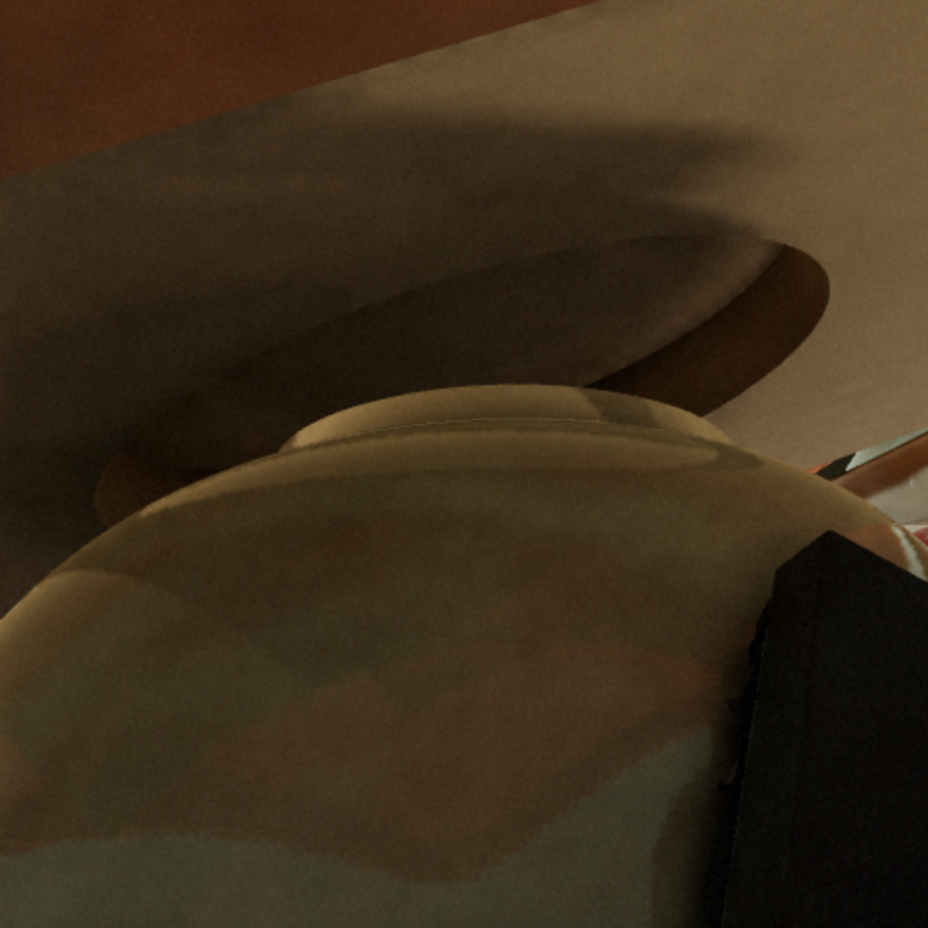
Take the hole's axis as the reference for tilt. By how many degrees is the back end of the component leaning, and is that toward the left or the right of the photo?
16°, toward the left.
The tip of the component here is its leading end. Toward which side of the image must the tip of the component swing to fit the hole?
Left
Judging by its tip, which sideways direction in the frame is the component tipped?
Right
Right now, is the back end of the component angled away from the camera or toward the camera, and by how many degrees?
Toward the camera, 5 degrees
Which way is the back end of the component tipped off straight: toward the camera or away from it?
The back end is tipped toward the camera.
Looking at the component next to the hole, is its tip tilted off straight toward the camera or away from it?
Its tip is tilted off away from the camera.
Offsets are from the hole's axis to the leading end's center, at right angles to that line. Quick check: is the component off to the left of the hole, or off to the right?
It's off to the right.
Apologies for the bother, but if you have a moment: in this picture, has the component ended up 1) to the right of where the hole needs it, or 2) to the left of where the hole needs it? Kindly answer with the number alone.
1
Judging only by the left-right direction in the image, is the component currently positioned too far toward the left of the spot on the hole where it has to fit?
No
